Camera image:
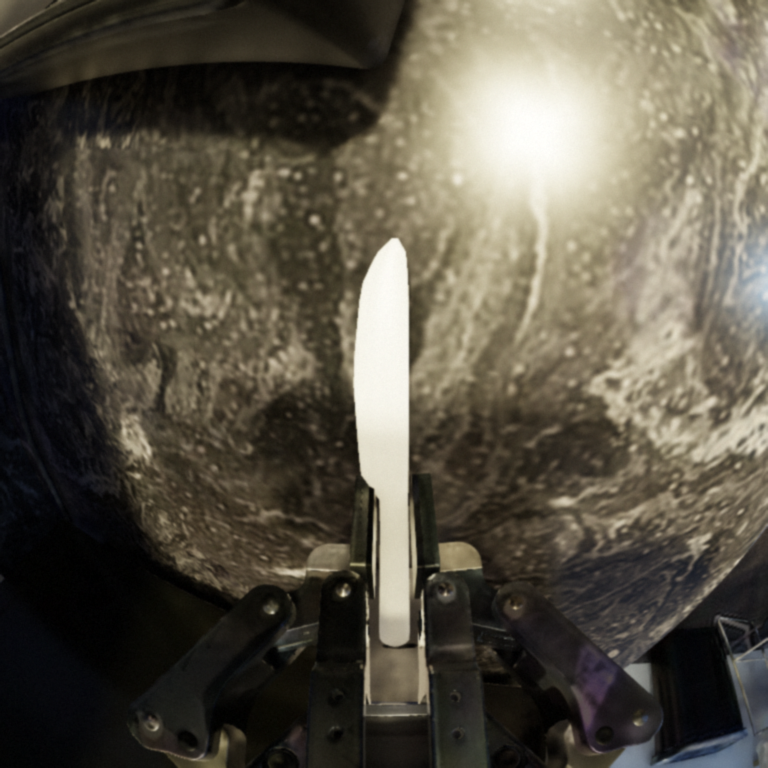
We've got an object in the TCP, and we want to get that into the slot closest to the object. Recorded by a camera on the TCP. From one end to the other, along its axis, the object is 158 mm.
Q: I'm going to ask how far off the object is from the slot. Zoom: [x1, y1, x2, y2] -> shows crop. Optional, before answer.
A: [340, 580, 440, 680]
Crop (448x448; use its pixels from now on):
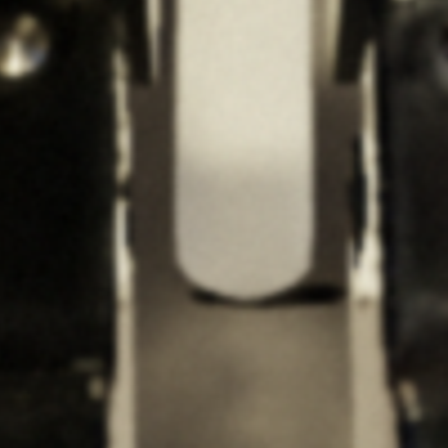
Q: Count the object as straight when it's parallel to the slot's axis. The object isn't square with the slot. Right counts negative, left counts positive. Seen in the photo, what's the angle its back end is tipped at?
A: -5°
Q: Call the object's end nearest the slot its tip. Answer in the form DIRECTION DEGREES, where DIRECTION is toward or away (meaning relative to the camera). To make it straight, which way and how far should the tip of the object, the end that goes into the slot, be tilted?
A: away 10
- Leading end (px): (245,292)
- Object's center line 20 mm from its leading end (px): (240,168)
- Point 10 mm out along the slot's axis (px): (260,254)
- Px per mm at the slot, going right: 10.3
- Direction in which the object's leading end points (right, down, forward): [0.04, 0.96, 0.26]
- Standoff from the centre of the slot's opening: 0.8 mm
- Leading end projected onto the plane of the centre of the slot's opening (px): (246,296)
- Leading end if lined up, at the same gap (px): (267,293)
